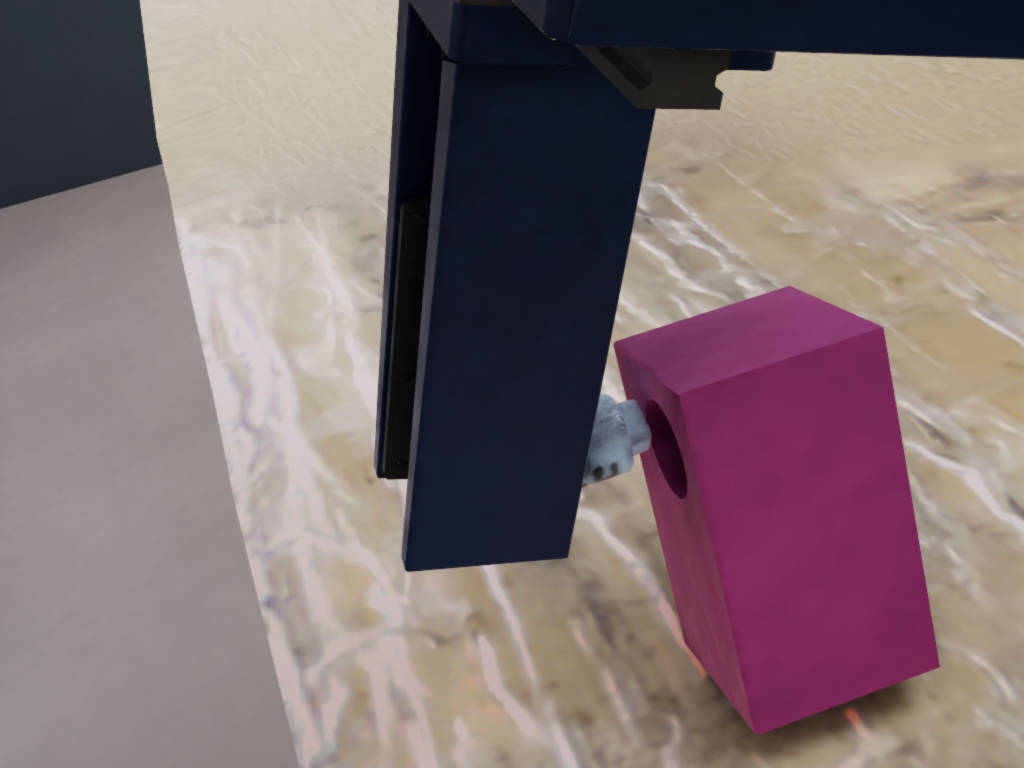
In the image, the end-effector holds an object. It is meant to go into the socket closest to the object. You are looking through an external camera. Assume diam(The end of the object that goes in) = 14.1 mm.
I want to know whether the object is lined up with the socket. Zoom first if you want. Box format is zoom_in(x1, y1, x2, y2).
zoom_in(550, 320, 780, 550)
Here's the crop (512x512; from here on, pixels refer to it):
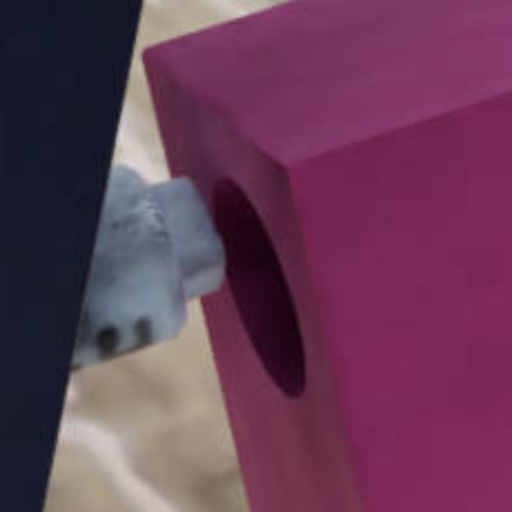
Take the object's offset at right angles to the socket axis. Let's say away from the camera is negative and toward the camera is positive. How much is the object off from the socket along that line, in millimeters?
-3 mm
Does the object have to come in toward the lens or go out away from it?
in
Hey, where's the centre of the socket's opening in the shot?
(257, 287)
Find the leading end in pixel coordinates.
(207, 230)
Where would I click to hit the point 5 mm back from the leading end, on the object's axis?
(145, 250)
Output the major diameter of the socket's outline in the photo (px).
236 px
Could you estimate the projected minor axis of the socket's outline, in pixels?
56 px
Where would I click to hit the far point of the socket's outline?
(231, 294)
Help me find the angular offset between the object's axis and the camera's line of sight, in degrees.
78 degrees
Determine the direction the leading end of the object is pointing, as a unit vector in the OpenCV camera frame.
[0.95, -0.30, 0.13]
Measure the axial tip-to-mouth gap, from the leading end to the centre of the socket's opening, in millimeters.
1 mm
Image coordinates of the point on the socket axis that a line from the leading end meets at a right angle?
(239, 293)
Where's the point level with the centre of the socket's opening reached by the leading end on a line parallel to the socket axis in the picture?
(226, 224)
